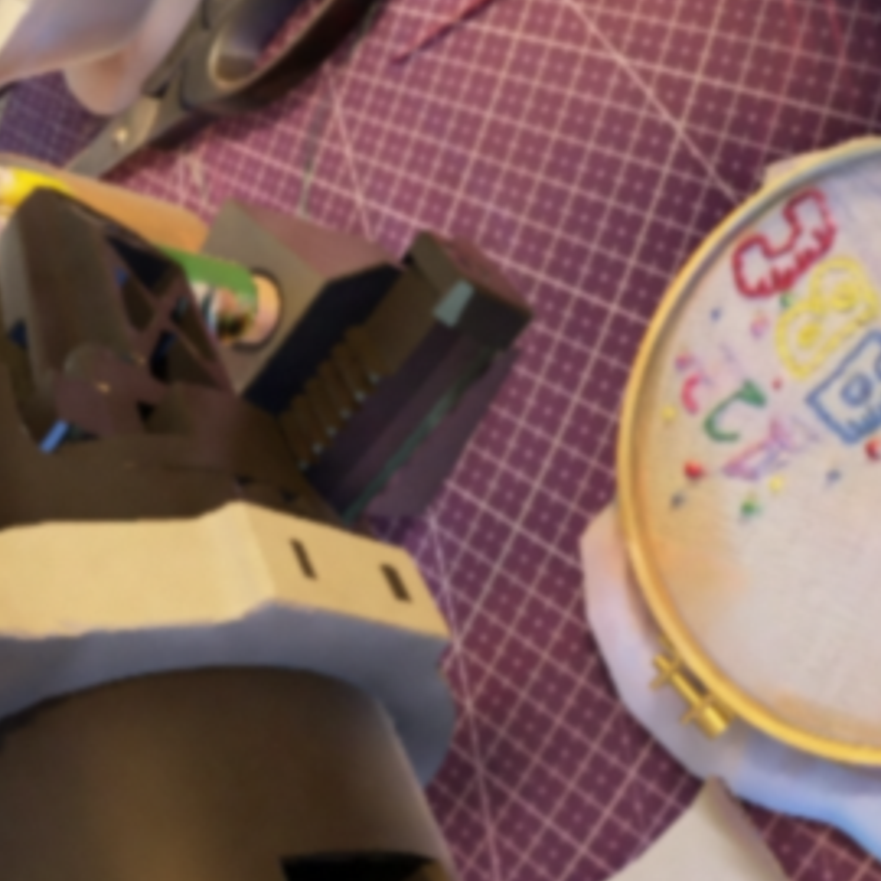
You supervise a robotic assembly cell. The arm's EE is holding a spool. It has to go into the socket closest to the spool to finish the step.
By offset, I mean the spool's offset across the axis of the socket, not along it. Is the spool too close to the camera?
Yes.
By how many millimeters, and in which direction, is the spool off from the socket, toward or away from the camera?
1.8 mm toward the camera
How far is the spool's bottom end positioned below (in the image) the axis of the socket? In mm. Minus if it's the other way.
-0.4
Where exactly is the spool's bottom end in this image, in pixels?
(256, 310)
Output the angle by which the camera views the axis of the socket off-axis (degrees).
48 degrees
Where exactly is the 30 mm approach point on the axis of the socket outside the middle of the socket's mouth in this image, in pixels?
(133, 284)
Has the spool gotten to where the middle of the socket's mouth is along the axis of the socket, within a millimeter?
yes
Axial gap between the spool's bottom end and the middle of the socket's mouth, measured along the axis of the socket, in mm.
0.4 mm
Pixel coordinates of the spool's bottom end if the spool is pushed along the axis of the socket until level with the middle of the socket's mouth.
(257, 310)
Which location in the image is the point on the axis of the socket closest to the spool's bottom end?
(250, 310)
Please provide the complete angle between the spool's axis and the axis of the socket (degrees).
1 degree
